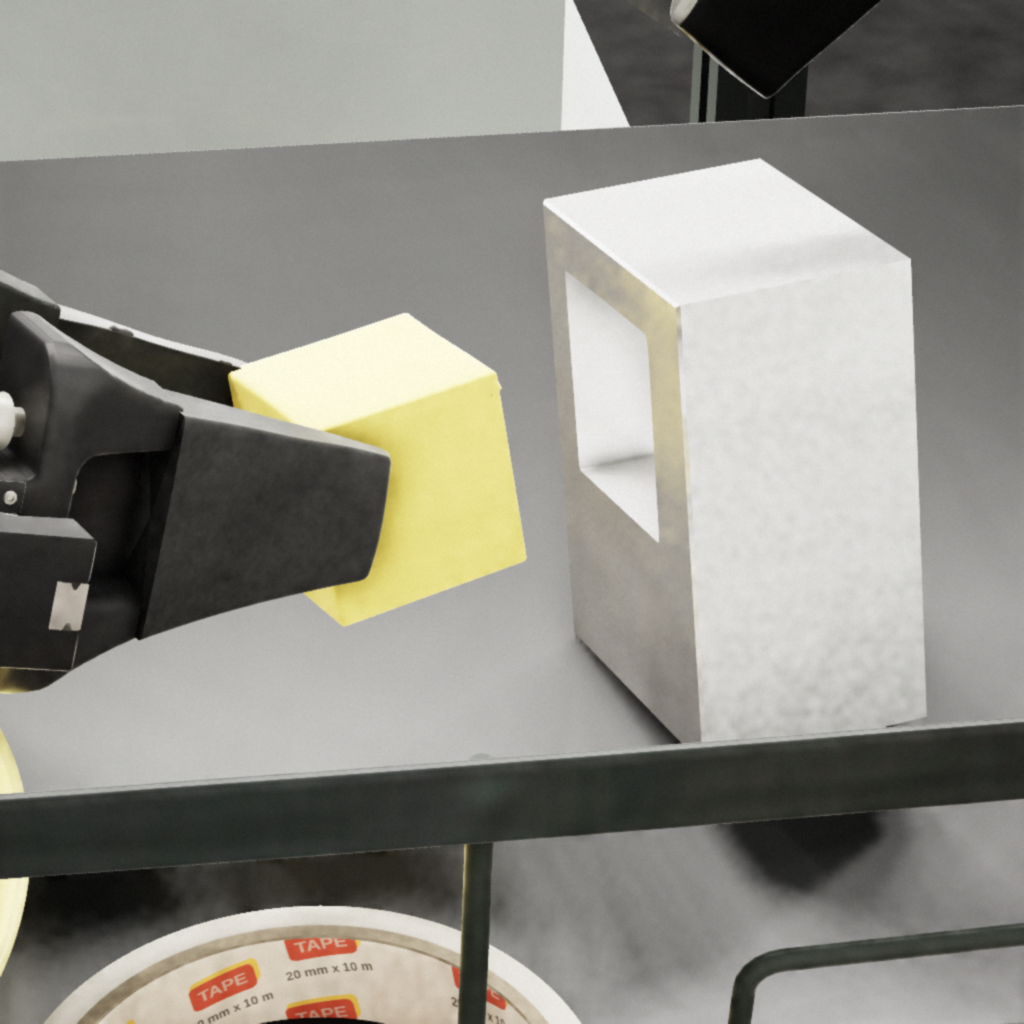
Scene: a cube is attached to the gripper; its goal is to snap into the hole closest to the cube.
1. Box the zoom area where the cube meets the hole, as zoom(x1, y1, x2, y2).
zoom(250, 150, 820, 720)
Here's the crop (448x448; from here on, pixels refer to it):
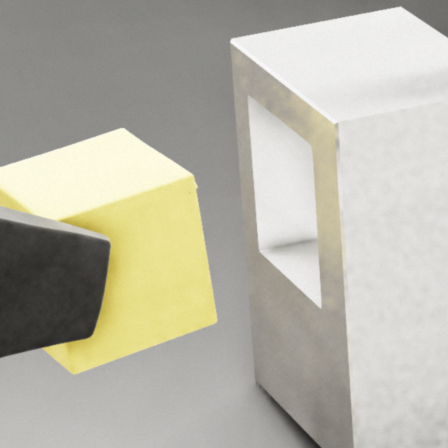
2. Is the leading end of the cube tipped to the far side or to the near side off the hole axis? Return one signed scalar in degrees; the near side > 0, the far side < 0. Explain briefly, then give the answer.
Leading end at (171, 223)
10 mm back along its center line: (129, 238)
If it were straight, that would be at (127, 232)
The difference has a component of 0.9 px to the near side
At about 1.3 px/mm, that's 0.9 / 1.3 = 0.7 mm
Its rear end leans asin(0.7 / 10) = 4° that way, so its leading end points to the far side
=> -4
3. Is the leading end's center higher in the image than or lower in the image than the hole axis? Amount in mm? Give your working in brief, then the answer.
Leading end at (171, 223), hole at (284, 200)
Gap along the axis ≈ 25.8 mm
Pushed straight in, it lands at (284, 200)
Its miss has a component of 0.1 px toward the top of the picture
Scale that way ≈ 4.67 px/mm
Offset = 0.1 / 4.67 = 0.0 mm
=> 0.0 mm
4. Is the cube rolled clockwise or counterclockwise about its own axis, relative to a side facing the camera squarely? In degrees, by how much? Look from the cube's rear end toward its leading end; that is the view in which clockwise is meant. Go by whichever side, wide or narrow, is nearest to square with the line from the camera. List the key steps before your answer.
Across its leading end, its midline runs from (159, 149) to (183, 296)
Square to the camera, that would run from (144, 146) to (198, 300)
So it's rolled about 26° clockwise
=> clockwise, 26°
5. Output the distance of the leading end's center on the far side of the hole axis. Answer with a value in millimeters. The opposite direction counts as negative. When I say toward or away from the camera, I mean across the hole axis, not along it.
-0.2
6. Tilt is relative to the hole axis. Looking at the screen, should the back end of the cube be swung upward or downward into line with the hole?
upward
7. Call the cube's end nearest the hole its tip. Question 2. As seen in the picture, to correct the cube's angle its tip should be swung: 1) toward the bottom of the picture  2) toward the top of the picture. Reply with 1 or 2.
1
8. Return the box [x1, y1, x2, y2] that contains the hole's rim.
[247, 93, 322, 310]
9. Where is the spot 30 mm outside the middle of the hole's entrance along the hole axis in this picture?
(152, 227)
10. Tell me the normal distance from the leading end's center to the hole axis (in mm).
0.2 mm
